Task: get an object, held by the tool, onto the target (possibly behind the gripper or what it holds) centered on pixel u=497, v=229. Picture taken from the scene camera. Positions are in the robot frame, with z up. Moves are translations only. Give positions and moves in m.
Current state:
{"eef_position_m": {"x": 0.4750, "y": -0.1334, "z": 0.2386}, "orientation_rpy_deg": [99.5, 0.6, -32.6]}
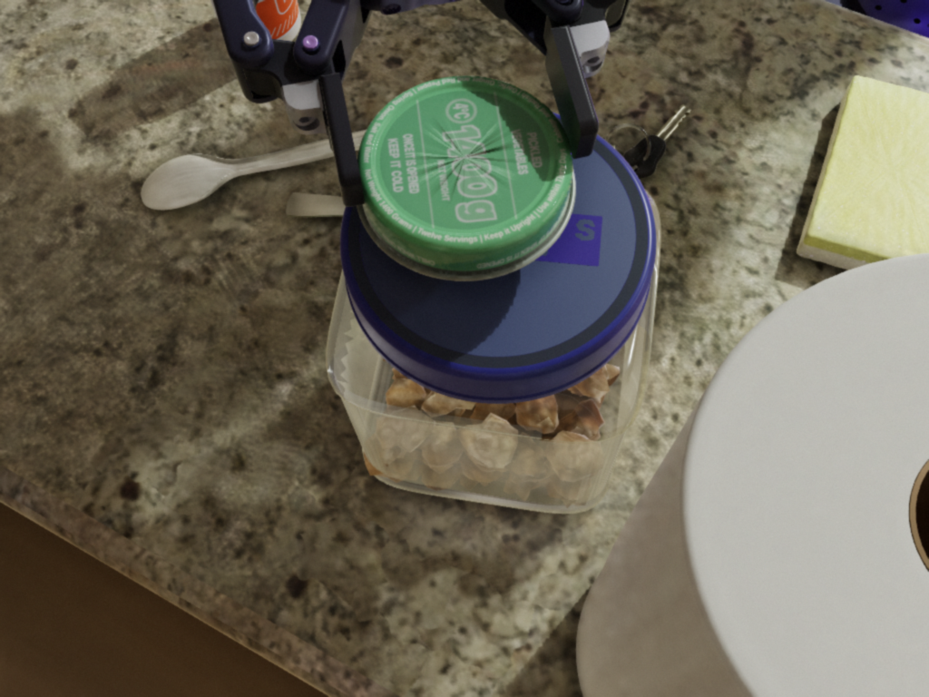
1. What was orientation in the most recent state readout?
[99.5, 0.6, -32.6]

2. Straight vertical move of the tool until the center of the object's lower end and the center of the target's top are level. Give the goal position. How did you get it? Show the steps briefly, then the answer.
Now at {"x": 0.4750, "y": -0.1334, "z": 0.2386}
Move by {"x": 0.0000, "y": 0.0000, "z": -0.0229}
x: 0.4750 + 0.0000 = 0.4750
y: -0.1334 + 0.0000 = -0.1334
z: 0.2386 - 0.0229 = 0.2157
So: {"x": 0.4750, "y": -0.1334, "z": 0.2157}
